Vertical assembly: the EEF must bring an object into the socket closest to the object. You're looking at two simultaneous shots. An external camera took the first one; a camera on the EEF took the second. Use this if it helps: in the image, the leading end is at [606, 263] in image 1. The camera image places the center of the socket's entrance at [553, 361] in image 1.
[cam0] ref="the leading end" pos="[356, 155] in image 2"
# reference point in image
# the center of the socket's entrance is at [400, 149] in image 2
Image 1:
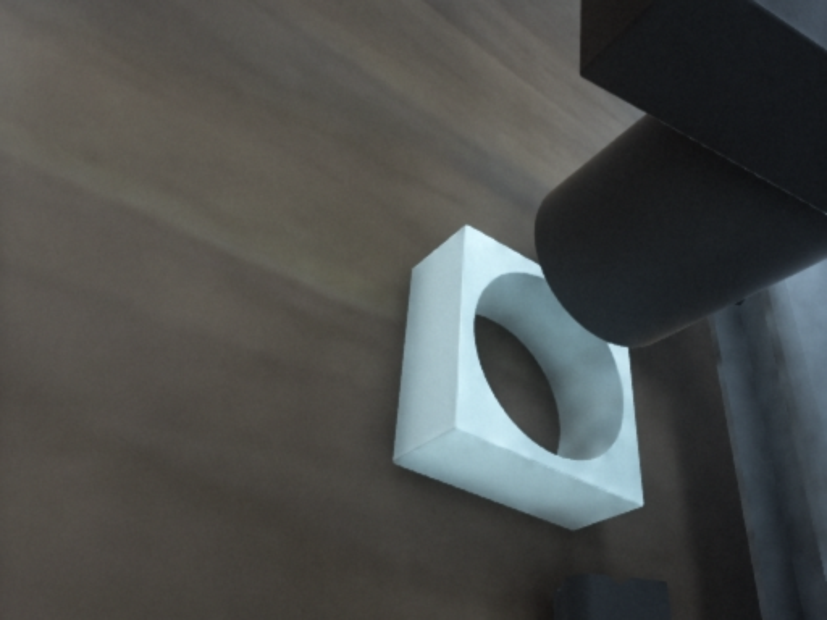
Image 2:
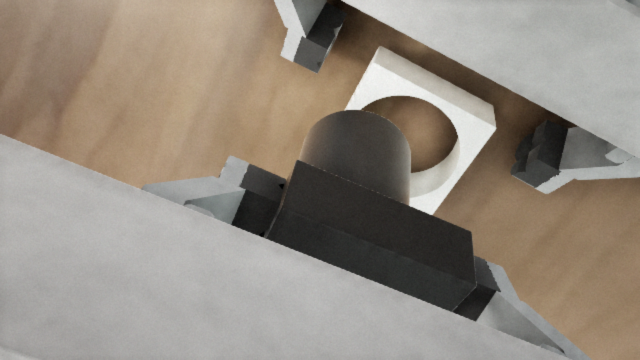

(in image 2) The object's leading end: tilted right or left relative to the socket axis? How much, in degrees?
5° left

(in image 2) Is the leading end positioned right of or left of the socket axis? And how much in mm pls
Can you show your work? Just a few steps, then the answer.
Leading end at [356, 155], socket at [400, 149]
Gap along the axis ≈ 16.9 mm
Pushed straight in, it lands at [363, 133]
Its miss has a component of 40.2 px left
Scale that way ≈ 2.81 px/mm
Offset = 40.2 / 2.81 = 14.3 mm
Answer: 14.3 mm left

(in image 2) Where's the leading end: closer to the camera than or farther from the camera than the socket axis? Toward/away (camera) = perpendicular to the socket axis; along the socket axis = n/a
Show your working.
Image 2: leading end at [356, 155], socket at [400, 149]
Image 1: leading end at [606, 263], socket at [553, 361]
Let g be the gap along the axis, d the offset away from image 2's camera, and s the offset to the right in image 2
s ≈ -14.3 mm
In image 2 it looks 4.6 mm out along the axis: 0.46 g + 0.89 d + 0.07 s = 4.6
In image 1 it looks 18.8 mm out along the axis: 0.8 g - 0.54 d - 0.27 s = 18.8
Solving: g = 17.0 mm, d = -2.5 mm
Answer: Closer

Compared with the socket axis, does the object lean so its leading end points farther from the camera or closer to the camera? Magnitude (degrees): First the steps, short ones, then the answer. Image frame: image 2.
If it were straight, the object would be seen about 29° from end-on
It's seen about 36° from end-on
Its rear end leans 36 - 29 = 7° farther from the camera, so its leading end points closer to the camera
Answer: 7° closer
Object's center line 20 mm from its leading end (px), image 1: [682, 214]
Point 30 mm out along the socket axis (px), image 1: [672, 294]
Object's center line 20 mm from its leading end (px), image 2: [349, 194]
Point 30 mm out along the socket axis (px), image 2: [392, 193]
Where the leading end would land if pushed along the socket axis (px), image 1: [546, 301]

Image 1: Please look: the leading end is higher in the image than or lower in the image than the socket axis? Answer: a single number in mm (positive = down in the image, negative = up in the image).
-11.3

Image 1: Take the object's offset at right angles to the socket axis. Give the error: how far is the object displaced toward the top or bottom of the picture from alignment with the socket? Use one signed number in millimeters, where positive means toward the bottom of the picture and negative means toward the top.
-11.3 mm

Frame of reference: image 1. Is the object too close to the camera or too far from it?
Too far
